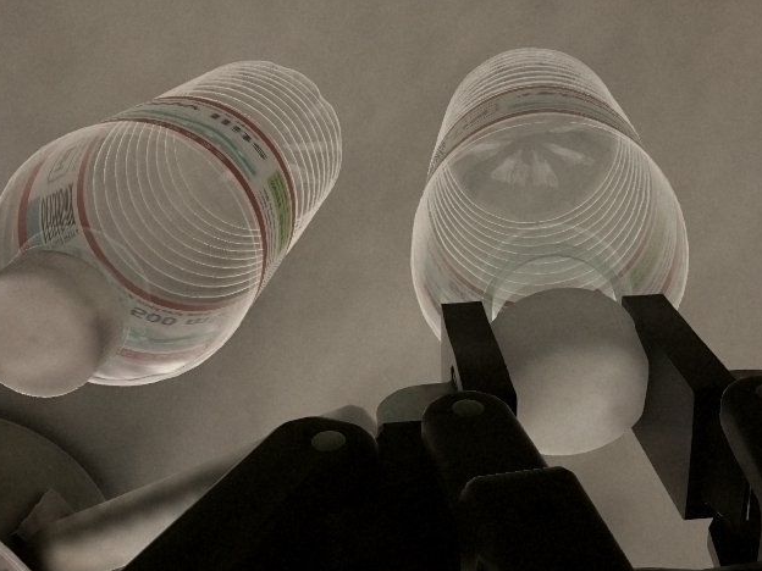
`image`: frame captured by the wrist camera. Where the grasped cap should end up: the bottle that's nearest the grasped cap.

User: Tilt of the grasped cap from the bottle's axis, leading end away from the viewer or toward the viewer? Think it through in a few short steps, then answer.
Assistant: If it were straight, the grasped cap would be seen about 24° from end-on
It's seen about 40° from end-on
Its rear end leans 40 - 24 = 16° away from the viewer, so its leading end points toward the viewer
=> toward
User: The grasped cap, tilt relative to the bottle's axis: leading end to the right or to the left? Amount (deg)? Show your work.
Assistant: Leading end at x=557, y=354
10 mm back along its center line: x=569, y=392
If it were straight, that would be at x=561, y=379
The difference has a component of 6.3 px to the right
At about 6.29 px/mm, that's 6.3 / 6.29 = 1.0 mm
Its rear end leans asin(1.0 / 10) = 6° that way, so its leading end points to the left
=> 6° left
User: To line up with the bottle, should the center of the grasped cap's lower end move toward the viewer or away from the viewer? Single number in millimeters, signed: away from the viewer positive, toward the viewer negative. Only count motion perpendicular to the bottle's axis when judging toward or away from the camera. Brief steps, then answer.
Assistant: Leading end at x=557, y=354, bottle at x=554, y=315
Gap along the axis ≈ 22.6 mm
Pushed straight on, it lands at x=550, y=306
Its miss has a component of 10.0 px toward the viewer
Scale that way ≈ 4.82 px/mm
Offset = 10.0 / 4.82 = 2.1 mm
=> 2.1
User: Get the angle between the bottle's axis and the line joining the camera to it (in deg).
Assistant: 22
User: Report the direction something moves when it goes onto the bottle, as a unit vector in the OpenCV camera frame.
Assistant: [0.10, -0.33, 0.94]
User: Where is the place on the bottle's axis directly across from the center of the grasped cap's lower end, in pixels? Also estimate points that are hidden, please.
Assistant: x=562, y=364
